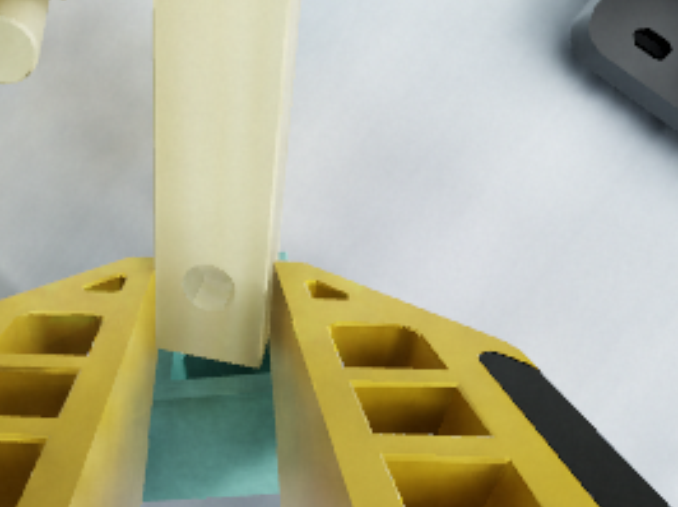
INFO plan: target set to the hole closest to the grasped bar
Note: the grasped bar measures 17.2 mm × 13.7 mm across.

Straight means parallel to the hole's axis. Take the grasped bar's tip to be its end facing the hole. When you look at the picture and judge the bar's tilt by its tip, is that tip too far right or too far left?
The tip is too far left.
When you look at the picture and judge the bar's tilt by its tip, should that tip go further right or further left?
The tip should go further right.
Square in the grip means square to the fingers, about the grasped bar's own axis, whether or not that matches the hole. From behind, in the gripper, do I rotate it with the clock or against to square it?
against
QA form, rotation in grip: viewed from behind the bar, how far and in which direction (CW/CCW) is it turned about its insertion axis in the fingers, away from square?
13° CW
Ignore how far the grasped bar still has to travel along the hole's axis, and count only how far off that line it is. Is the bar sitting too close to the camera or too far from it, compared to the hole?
Too close
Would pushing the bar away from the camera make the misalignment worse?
No
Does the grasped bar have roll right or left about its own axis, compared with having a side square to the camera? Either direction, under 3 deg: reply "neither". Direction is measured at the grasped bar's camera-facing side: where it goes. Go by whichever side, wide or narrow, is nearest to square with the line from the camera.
left
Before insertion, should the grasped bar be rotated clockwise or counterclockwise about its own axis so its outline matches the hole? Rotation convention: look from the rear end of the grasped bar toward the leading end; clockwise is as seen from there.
counterclockwise
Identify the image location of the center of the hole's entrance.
(223, 346)
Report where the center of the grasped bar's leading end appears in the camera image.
(216, 332)
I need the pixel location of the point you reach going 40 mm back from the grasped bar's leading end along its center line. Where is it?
(225, 103)
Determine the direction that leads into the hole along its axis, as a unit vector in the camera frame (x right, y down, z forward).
[0.13, 0.89, 0.44]
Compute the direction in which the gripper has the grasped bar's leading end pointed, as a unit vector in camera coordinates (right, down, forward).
[-0.02, 0.91, 0.41]
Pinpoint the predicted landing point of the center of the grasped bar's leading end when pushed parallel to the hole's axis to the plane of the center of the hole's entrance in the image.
(223, 380)
